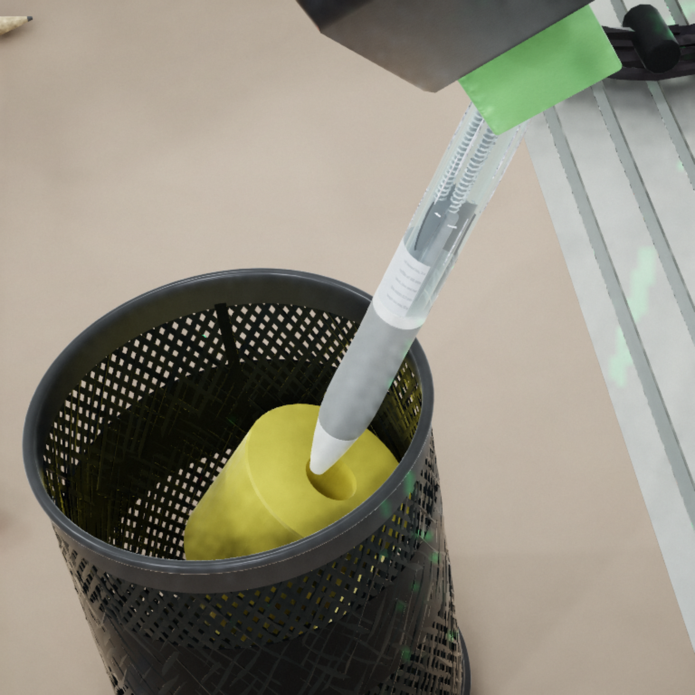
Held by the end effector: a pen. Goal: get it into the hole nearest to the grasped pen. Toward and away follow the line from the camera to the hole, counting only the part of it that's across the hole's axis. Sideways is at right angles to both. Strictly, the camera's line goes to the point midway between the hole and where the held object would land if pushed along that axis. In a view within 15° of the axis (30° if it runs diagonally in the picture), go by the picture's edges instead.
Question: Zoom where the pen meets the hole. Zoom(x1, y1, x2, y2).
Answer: zoom(170, 320, 440, 590)
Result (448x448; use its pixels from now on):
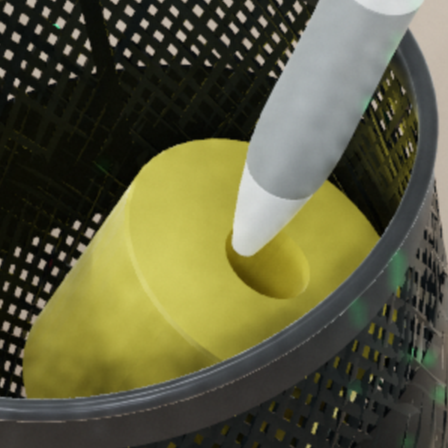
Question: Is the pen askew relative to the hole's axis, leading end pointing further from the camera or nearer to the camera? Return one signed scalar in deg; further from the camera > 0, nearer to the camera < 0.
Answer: 6
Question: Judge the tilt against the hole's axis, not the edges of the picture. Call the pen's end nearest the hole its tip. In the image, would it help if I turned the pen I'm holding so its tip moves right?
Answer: No
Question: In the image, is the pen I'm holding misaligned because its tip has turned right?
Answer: Yes
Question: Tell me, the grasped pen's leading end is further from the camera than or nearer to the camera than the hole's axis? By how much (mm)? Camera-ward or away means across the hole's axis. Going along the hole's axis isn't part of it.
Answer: 8.7 mm nearer
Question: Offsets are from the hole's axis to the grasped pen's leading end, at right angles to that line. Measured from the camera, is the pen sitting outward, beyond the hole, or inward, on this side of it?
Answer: Inward
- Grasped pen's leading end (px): (244, 246)
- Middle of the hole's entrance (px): (267, 260)
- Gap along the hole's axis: 7.4 mm
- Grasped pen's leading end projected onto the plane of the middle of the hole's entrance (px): (218, 280)
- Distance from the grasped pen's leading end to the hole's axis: 9.3 mm
